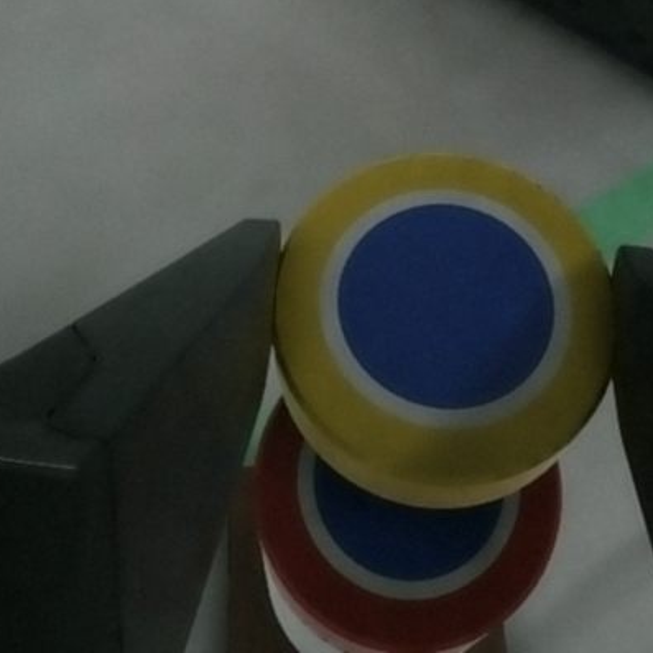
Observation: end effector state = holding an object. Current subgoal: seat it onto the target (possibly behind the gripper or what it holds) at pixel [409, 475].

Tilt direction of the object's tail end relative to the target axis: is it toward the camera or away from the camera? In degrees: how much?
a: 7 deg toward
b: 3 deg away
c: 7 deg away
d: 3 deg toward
d

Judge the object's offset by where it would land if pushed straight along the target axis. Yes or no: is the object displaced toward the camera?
No

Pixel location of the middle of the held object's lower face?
(435, 339)

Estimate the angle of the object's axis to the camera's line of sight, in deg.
21 deg

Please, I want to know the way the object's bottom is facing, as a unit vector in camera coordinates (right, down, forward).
[-0.06, 0.54, 0.84]

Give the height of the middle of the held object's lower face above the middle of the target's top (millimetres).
13.2 mm

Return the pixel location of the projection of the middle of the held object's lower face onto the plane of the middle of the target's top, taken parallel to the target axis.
(424, 376)

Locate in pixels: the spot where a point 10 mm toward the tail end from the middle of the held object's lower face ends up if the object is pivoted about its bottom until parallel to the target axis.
(445, 306)
